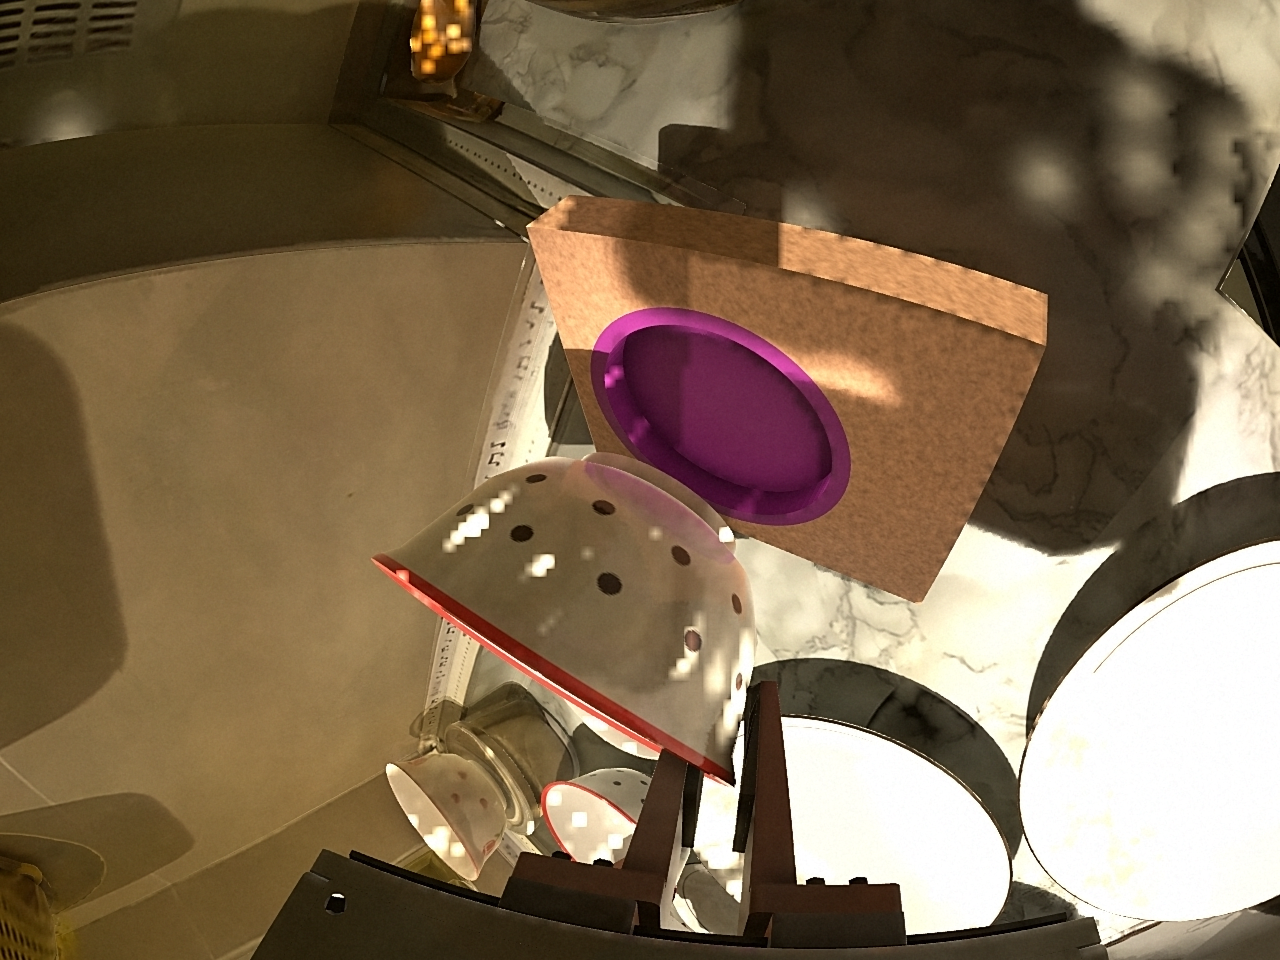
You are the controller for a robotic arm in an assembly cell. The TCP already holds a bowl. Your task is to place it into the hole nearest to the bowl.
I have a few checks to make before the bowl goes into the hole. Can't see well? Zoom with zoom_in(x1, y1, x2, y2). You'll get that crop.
zoom_in(400, 240, 910, 750)
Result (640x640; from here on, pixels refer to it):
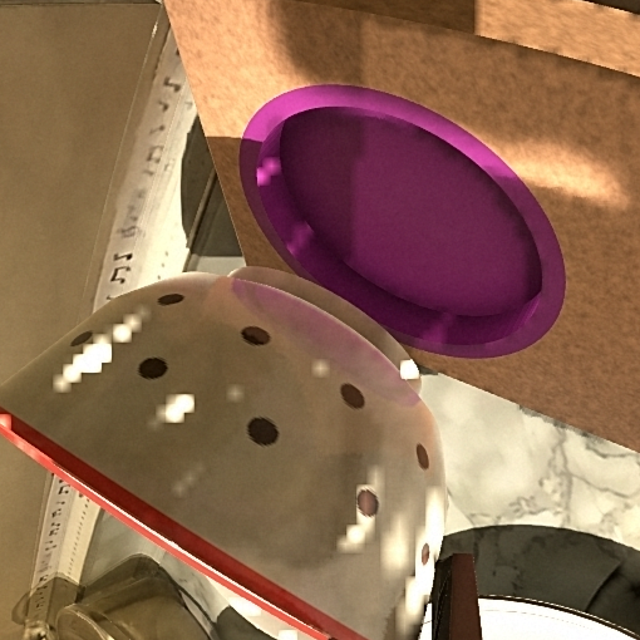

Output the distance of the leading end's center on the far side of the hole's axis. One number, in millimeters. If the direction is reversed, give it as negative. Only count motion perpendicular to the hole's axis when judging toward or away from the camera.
16

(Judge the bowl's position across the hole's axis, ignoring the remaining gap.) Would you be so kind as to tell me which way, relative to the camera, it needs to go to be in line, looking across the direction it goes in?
Toward the camera

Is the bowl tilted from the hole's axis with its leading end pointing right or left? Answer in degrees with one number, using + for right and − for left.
-2.1

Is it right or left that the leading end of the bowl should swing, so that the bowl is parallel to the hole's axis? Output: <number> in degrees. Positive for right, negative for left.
2.1

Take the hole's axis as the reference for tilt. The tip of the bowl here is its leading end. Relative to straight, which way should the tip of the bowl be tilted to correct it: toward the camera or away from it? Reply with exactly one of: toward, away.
away

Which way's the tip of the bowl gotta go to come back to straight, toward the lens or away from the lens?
Away

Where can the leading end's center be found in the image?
[320, 340]

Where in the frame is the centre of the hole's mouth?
[390, 238]

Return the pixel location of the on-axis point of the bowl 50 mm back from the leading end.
[207, 519]

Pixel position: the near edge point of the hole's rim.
[453, 145]

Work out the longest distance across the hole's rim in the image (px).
319 px

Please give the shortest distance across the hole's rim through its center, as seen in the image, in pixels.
189 px

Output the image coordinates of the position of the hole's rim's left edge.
[259, 152]

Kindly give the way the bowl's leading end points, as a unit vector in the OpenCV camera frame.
[0.50, -0.77, 0.39]

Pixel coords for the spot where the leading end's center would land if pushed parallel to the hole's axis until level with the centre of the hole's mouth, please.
[369, 267]
